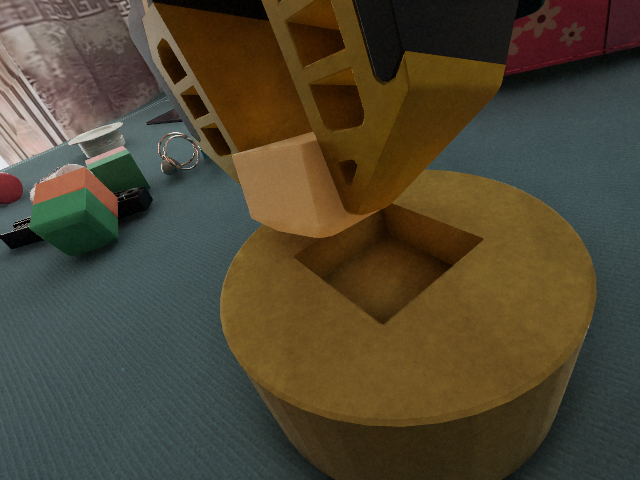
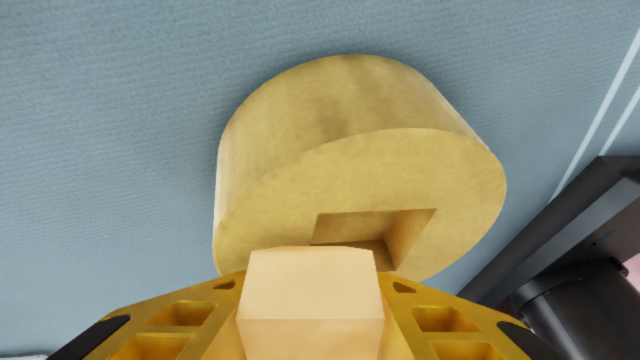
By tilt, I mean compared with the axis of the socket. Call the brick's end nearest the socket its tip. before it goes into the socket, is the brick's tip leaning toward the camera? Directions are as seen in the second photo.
no

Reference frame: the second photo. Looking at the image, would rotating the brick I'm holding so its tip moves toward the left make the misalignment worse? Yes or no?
No

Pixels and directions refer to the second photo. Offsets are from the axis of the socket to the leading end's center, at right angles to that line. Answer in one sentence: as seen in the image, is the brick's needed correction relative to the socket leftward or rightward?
Its needed correction is rightward.

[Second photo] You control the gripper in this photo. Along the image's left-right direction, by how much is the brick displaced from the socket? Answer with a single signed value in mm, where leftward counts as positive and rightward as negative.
+17.7 mm

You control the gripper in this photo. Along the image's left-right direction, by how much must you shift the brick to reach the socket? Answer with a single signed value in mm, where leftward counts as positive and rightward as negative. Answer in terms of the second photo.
-17.7 mm

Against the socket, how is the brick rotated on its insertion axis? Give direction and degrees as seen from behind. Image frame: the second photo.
Anticlockwise 9°

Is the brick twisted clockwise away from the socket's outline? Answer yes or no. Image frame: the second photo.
No

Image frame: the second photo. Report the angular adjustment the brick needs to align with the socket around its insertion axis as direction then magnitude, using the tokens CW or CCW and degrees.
CW 9
